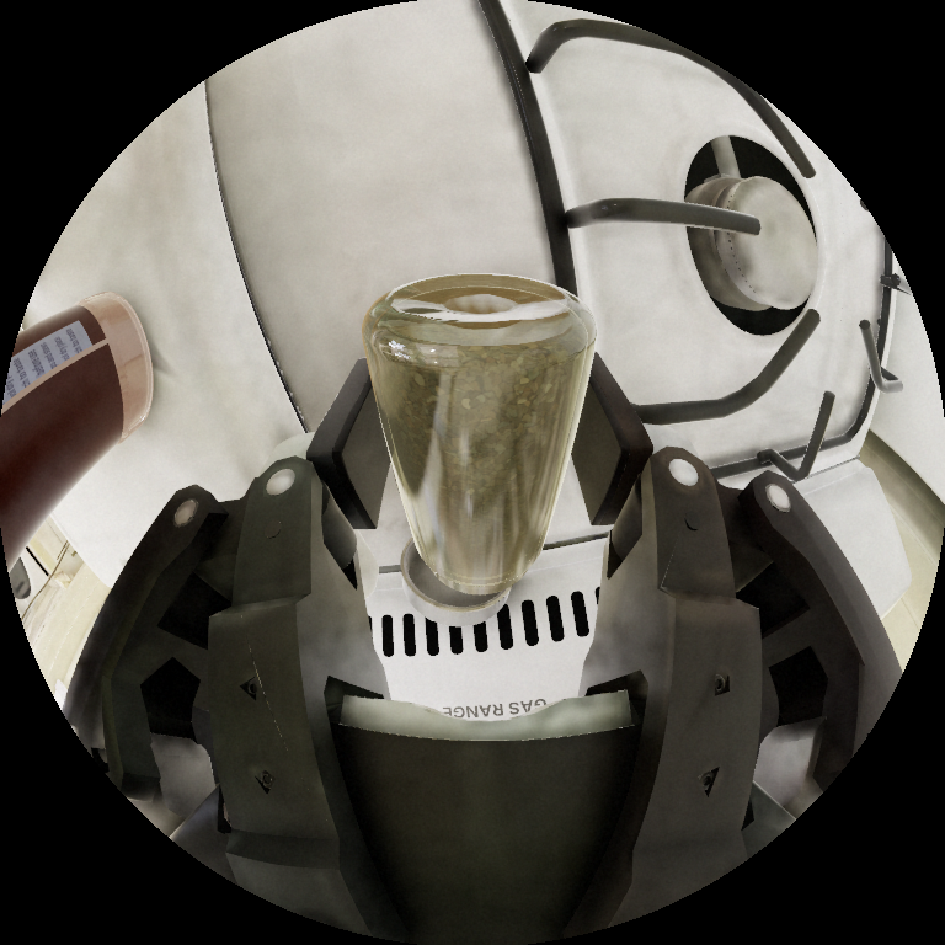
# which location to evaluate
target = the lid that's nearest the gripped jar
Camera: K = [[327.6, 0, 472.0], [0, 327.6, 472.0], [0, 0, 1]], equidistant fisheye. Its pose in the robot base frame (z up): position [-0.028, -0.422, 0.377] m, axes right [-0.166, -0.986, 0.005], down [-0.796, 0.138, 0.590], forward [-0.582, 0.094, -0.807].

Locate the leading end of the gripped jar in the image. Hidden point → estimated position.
(479, 544)
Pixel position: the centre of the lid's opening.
(459, 561)
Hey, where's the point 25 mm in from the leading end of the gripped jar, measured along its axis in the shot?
(479, 503)
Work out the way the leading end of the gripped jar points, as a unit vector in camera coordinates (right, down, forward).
[0.01, 0.68, 0.73]
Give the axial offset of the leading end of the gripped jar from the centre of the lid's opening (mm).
11.0
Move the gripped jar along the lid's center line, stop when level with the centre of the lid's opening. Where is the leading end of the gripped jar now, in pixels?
(475, 563)
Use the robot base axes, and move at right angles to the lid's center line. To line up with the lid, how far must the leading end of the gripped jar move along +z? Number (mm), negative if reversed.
-0.1
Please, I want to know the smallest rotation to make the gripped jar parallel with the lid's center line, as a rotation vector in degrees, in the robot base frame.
[3, 11, -8]
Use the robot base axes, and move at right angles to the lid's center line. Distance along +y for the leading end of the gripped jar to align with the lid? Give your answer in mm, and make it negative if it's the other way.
6.1
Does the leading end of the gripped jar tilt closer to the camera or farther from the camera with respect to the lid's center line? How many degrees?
12° farther
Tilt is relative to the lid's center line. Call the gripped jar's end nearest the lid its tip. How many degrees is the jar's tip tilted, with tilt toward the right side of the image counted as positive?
6°
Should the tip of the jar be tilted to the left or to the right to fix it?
The tip should be tilted to the left.
